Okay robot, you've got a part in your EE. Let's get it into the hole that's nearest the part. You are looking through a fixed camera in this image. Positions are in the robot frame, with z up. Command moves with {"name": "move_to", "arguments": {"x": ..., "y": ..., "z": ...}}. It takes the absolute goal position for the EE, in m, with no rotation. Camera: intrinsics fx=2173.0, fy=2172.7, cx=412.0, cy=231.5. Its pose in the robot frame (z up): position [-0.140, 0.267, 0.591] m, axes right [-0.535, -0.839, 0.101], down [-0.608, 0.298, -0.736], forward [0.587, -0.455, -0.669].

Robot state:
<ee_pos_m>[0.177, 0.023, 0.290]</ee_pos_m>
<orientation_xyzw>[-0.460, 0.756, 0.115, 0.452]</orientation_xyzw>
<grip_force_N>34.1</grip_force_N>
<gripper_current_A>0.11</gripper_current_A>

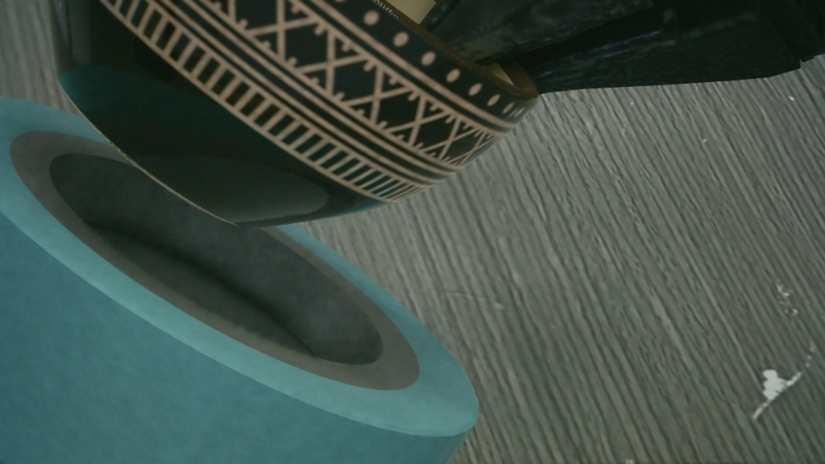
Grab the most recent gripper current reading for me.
0.11 A

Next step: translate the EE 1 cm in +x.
{"name": "move_to", "arguments": {"x": 0.187, "y": 0.023, "z": 0.290}}
